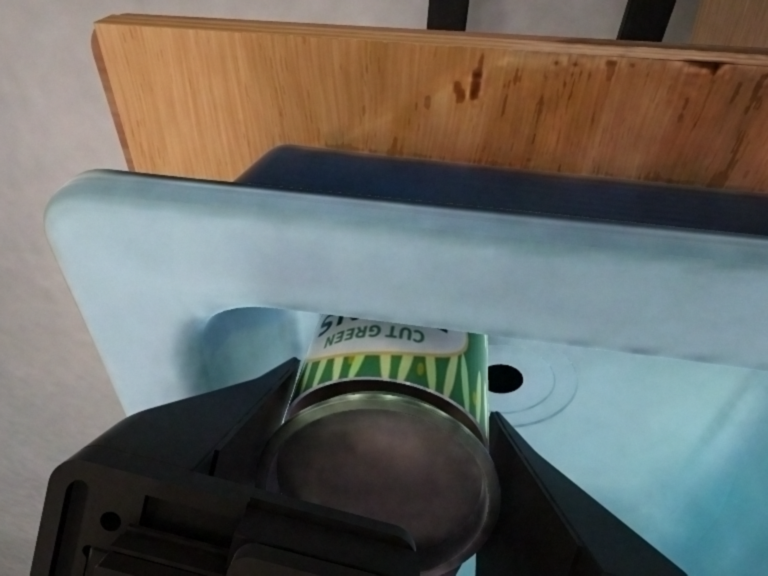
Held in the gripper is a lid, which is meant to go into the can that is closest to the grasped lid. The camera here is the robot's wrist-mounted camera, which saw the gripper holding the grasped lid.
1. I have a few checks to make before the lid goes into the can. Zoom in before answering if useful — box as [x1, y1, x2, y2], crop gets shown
[270, 256, 590, 576]
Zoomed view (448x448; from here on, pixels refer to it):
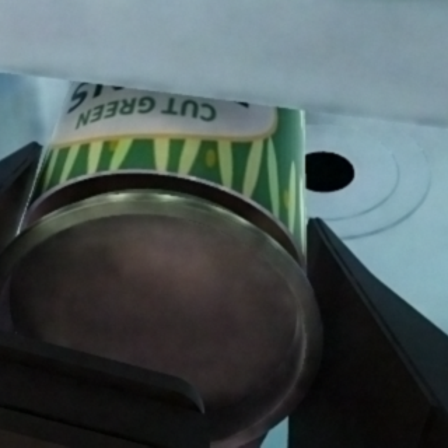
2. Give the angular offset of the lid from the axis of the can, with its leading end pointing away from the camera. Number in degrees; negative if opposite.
16
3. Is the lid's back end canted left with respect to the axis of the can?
No
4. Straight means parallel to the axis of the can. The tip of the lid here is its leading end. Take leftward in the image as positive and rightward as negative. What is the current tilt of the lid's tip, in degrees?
2°
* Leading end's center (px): (152, 306)
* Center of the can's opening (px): (159, 265)
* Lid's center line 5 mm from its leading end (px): (150, 325)
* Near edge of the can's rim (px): (174, 175)
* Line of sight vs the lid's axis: 44°
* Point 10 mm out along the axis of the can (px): (152, 307)
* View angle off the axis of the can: 57°
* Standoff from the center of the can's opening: 10.3 mm
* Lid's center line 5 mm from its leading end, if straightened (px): (148, 329)
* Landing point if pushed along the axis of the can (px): (159, 262)
